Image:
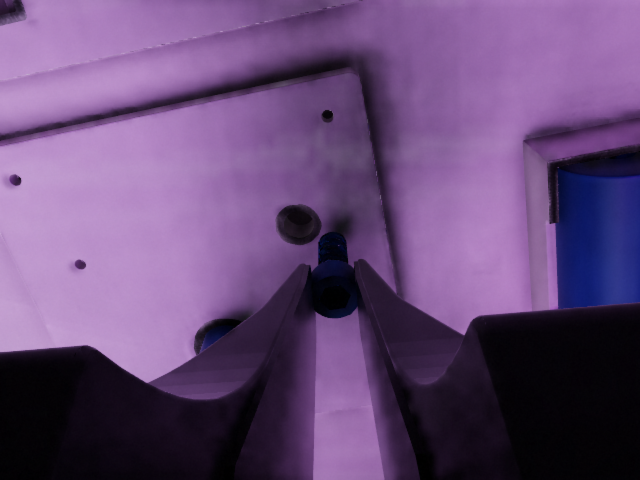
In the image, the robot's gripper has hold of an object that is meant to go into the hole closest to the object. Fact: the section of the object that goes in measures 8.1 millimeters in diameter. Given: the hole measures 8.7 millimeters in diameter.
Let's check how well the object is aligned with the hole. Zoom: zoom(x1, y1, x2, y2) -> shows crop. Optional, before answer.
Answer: zoom(270, 180, 430, 340)
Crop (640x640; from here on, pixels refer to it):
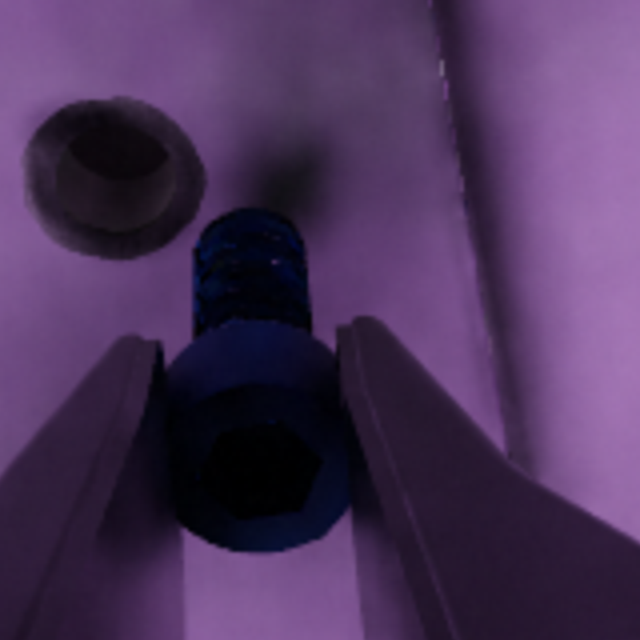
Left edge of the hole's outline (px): [54, 177]
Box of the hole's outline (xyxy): [56, 124, 175, 234]
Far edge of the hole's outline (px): [114, 235]
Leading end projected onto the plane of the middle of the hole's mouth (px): [248, 232]
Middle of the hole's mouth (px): [115, 180]
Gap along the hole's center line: 4 mm

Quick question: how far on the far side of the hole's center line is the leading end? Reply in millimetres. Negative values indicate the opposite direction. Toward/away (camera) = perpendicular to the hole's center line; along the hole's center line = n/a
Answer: 4
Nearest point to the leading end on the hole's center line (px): [113, 201]
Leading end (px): [249, 254]
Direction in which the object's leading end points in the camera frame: [0.00, -0.46, 0.89]

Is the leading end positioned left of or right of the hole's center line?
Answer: Right

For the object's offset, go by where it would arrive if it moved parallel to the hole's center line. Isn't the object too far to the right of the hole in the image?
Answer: Yes

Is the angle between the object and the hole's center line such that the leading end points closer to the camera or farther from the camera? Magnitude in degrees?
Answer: 2° closer
